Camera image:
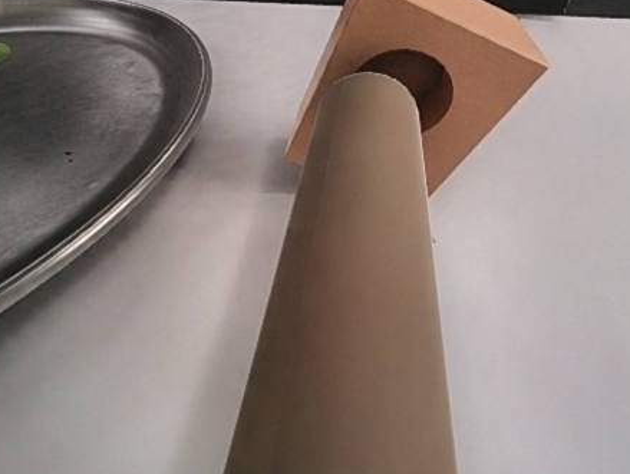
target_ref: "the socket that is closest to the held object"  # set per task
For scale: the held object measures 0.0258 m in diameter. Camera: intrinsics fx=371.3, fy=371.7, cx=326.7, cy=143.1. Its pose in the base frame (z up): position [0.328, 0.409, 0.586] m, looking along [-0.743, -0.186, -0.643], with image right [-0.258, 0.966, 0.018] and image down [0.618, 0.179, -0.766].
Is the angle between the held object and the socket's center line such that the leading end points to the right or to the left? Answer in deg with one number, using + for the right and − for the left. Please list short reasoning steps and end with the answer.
Leading end at [367, 112]
50 mm back along its center line: [354, 284]
If it were straight, that would be at [357, 287]
The difference has a component of 2.9 px to the left
At about 6.14 px/mm, that's 2.9 / 6.14 = 0.5 mm
Its rear end leans asin(0.5 / 50) = 1° that way, so its leading end points to the right
So: 1
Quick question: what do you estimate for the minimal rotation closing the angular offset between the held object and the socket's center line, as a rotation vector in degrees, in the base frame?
[0, 1, 1]
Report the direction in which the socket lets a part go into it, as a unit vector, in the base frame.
[-0.99, -0.15, 0.00]
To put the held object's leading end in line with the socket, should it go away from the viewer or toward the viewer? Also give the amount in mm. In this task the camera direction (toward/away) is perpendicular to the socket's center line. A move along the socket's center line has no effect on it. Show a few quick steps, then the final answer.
Leading end at [367, 112], socket at [399, 97]
Gap along the axis ≈ 9.0 mm
Pushed straight in, it lands at [368, 93]
Its miss has a component of 4.1 px toward the viewer
Scale that way ≈ 3.0 px/mm
Offset = 4.1 / 3.0 = 1.4 mm
So: 1.4 mm away
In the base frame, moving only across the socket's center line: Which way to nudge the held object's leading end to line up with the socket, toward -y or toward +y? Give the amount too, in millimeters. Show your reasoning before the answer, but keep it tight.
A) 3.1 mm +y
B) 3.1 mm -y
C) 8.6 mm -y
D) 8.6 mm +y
Move to the right ≈ 8.6 mm, along [-0.14, 0.98, 0.12]
Move away from the viewer ≈ 1.4 mm, along [-0.02, 0.12, -0.99]
y: 8.6 × 0.98 + 1.4 × 0.12 = 8.6 mm
So: D
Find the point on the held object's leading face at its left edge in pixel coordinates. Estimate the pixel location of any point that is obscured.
[321, 112]
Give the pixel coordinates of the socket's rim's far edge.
[398, 138]
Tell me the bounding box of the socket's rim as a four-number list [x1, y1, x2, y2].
[347, 48, 453, 137]
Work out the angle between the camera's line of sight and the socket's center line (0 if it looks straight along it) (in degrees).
33
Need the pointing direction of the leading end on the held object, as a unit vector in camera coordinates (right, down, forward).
[0.13, -0.63, 0.77]
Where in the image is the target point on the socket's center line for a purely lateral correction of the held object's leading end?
[400, 115]
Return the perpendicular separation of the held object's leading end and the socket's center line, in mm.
8.7
